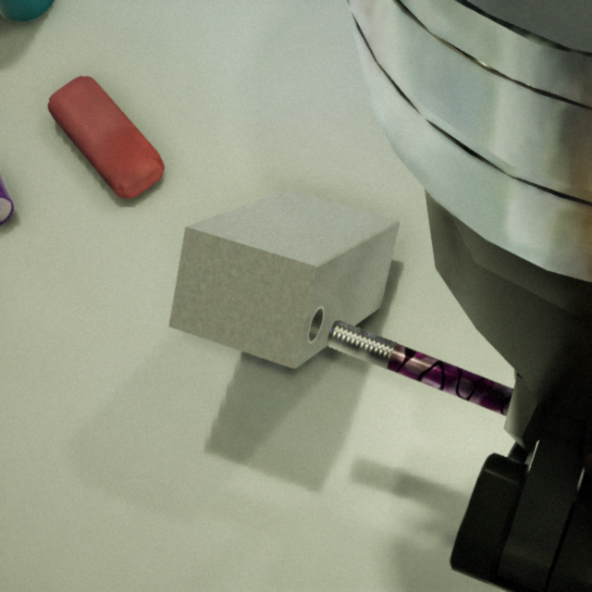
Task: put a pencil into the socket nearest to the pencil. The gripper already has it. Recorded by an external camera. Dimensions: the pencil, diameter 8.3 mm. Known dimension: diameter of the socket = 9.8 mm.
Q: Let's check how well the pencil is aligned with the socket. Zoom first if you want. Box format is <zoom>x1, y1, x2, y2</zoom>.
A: <zoom>230, 250, 410, 430</zoom>
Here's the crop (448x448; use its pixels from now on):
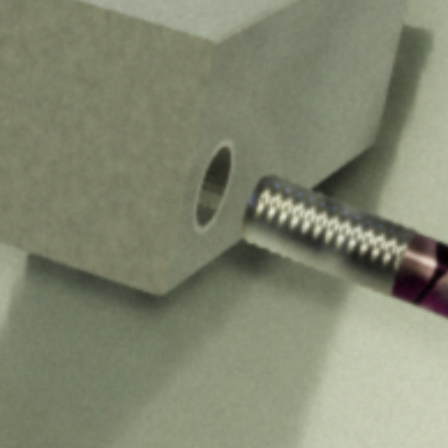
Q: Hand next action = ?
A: Tilt the pencil's back end 3.7° toward the top of the picture and 6.8° toward the viewer, pivoting on its leading end. Move the pencil 0.7 mm toward the top of the picture and 5.0 mm away from the viewer. Then slide it straight in.
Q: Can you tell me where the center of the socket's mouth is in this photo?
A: (213, 186)
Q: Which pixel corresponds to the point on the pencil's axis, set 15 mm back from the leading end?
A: (374, 253)
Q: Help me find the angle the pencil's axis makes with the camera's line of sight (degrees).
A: 80.8
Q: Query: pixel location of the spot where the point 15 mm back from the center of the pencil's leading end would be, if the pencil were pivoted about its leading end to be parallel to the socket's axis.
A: (374, 244)
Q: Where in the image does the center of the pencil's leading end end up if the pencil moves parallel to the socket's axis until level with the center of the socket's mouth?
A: (200, 188)
